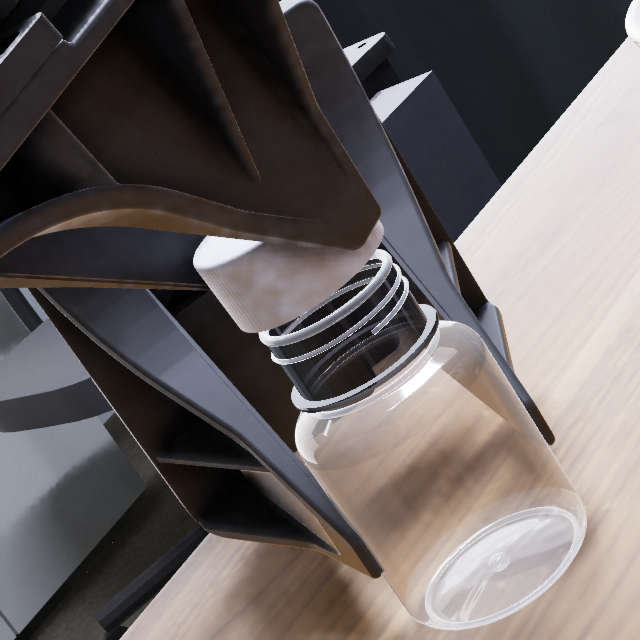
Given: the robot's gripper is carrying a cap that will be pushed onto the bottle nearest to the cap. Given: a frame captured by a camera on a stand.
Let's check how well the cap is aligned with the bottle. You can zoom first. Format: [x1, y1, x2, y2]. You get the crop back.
[190, 130, 460, 400]
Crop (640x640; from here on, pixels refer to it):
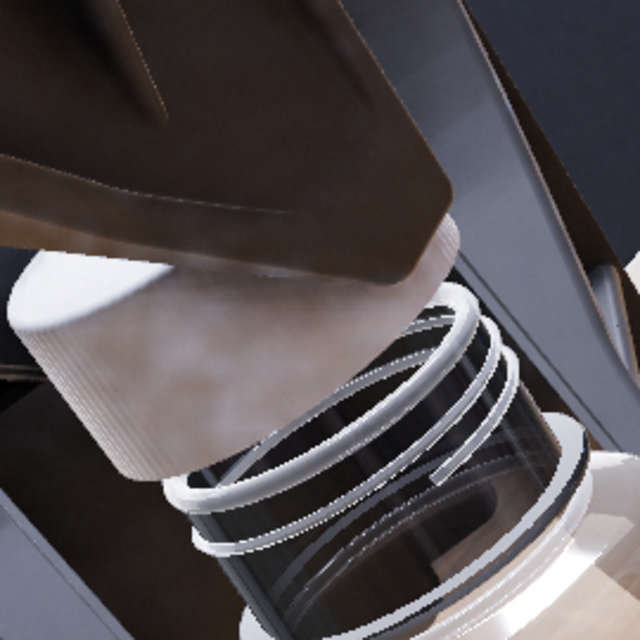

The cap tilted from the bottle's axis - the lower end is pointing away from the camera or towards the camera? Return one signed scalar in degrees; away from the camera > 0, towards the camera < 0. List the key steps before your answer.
Lower end at (287,351)
10 mm back along its center line: (224,263)
If it were straight, that would be at (228,259)
The difference has a component of 0.7 px towards the camera
At about 2.82 px/mm, that's 0.7 / 2.82 = 0.2 mm
Its tail end leans asin(0.2 / 10) = 1° that way, so its lower end points away from the camera
So: 1

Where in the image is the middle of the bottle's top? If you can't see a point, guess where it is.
(313,385)

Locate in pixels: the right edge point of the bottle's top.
(468,284)

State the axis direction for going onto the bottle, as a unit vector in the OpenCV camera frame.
[0.52, 0.80, 0.30]

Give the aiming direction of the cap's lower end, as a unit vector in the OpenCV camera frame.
[0.56, 0.76, 0.32]

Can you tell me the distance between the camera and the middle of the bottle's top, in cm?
35.8 cm

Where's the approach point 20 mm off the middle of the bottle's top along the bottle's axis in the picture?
(194,202)

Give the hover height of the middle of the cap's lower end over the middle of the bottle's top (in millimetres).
3.8

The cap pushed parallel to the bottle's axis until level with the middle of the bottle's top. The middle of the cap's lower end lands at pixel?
(310,385)
